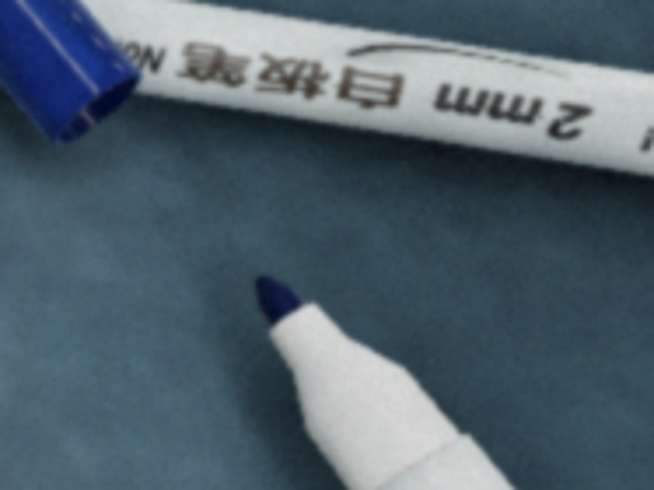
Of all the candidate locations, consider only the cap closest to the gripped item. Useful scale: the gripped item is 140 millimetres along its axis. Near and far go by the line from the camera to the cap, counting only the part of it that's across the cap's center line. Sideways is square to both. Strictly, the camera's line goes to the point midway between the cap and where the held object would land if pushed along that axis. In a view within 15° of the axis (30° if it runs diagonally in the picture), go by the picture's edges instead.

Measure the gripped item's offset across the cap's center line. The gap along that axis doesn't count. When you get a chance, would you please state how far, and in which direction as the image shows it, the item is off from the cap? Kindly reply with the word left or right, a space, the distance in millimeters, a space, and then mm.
right 1.7 mm
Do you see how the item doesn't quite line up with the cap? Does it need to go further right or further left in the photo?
It needs to go further left.
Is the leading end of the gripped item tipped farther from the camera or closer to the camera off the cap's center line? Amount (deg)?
10° farther
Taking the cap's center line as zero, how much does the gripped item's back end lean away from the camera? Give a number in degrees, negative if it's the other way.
-10
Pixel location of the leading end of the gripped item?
[259, 278]
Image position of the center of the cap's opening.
[98, 110]
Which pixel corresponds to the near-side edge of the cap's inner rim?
[91, 102]
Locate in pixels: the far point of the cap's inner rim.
[105, 117]
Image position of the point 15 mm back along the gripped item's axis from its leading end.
[342, 384]
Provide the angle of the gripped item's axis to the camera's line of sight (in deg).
78
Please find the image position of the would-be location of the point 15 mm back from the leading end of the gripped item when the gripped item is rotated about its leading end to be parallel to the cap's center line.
[348, 381]
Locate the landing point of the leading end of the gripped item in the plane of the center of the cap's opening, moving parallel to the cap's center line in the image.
[105, 98]
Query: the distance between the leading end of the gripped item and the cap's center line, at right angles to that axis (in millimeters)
3.1
